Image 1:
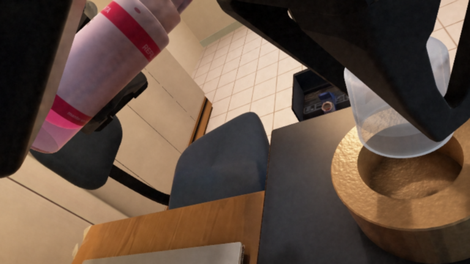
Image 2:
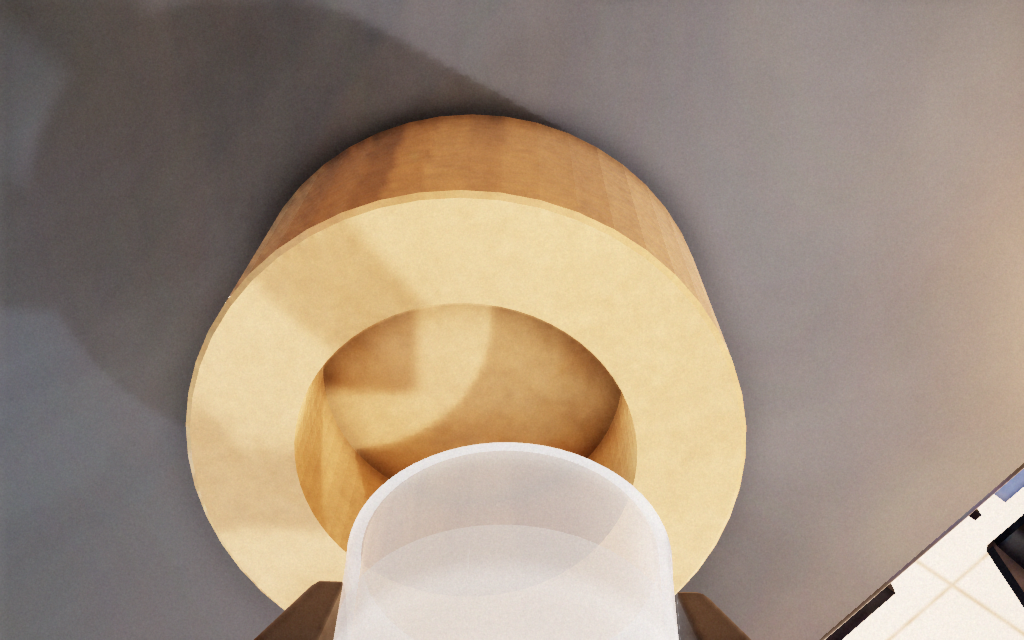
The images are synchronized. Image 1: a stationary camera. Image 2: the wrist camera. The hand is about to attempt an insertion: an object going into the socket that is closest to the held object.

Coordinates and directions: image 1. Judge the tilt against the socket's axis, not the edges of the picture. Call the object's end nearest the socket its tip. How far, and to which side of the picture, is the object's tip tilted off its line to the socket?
7° to the left
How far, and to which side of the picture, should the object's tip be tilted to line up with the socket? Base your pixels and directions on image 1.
7° to the right
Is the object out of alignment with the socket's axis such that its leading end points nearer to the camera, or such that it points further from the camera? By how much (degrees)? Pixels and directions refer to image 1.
Nearer, 4°
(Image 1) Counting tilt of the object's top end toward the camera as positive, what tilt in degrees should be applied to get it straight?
4°
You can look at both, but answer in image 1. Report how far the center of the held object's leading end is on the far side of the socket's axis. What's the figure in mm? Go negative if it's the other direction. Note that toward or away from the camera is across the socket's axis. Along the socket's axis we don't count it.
8.4
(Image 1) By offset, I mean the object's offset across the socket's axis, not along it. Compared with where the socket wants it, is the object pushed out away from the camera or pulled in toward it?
Pushed out
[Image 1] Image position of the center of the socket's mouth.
[405, 157]
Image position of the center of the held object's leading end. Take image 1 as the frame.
[402, 126]
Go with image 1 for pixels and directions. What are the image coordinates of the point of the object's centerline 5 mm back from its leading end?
[401, 118]
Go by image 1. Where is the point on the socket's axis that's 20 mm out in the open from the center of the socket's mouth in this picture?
[393, 128]
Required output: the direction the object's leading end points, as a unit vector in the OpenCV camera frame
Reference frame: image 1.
[0.44, 0.70, 0.56]
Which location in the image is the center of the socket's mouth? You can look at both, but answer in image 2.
[465, 459]
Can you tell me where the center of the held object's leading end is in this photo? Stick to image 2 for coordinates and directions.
[509, 566]
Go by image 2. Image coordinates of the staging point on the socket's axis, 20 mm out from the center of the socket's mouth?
[456, 568]
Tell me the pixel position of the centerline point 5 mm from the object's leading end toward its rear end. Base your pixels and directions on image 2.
[508, 600]
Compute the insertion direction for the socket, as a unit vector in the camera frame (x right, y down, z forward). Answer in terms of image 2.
[0.01, -0.42, 0.91]
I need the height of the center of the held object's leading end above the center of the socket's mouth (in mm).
10.0 mm
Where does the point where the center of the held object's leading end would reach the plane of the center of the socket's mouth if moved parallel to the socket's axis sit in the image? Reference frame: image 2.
[510, 513]
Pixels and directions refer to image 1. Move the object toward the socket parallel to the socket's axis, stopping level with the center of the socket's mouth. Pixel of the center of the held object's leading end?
[407, 141]
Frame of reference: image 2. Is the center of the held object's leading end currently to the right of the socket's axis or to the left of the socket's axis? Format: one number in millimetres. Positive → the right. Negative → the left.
5.5
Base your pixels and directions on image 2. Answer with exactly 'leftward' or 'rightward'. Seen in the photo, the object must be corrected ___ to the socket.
leftward
